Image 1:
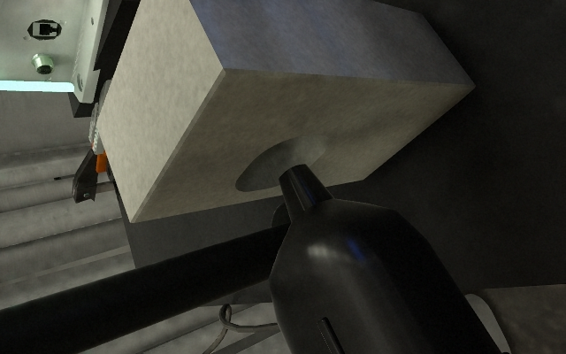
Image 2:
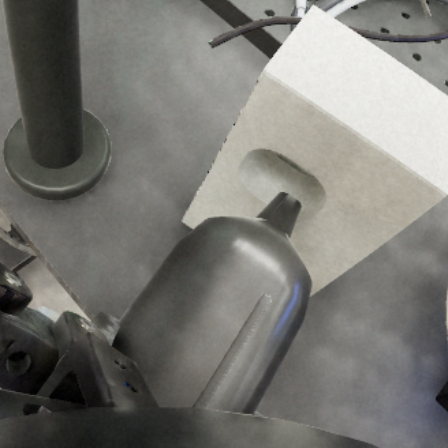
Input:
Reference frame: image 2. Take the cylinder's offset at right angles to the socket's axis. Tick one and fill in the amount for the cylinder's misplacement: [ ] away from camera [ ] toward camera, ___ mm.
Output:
Toward camera, 2.3 mm
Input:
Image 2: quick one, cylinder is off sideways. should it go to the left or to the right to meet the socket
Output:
to the left
